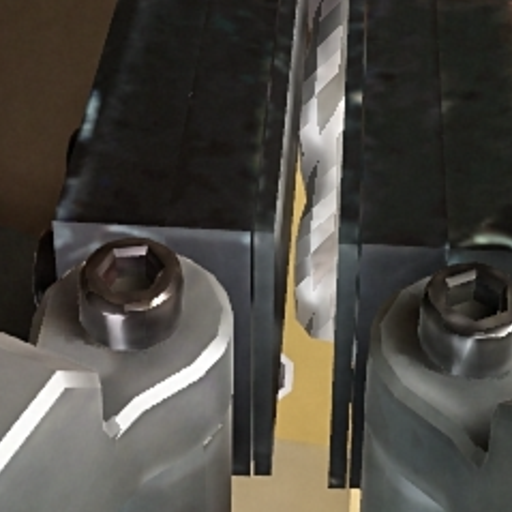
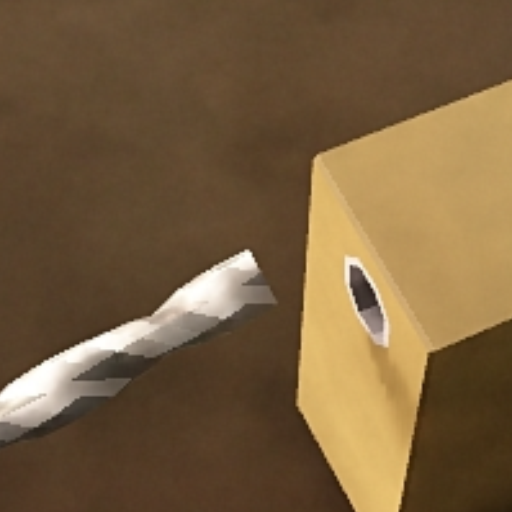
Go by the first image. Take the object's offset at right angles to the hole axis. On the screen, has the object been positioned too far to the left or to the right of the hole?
It has been positioned too far to the right.

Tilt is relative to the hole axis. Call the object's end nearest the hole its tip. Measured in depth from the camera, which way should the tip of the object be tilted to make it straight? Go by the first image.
Away from the camera

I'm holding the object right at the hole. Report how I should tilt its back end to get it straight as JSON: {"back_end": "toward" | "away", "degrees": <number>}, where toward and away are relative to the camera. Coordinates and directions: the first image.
{"back_end": "toward", "degrees": 13.2}
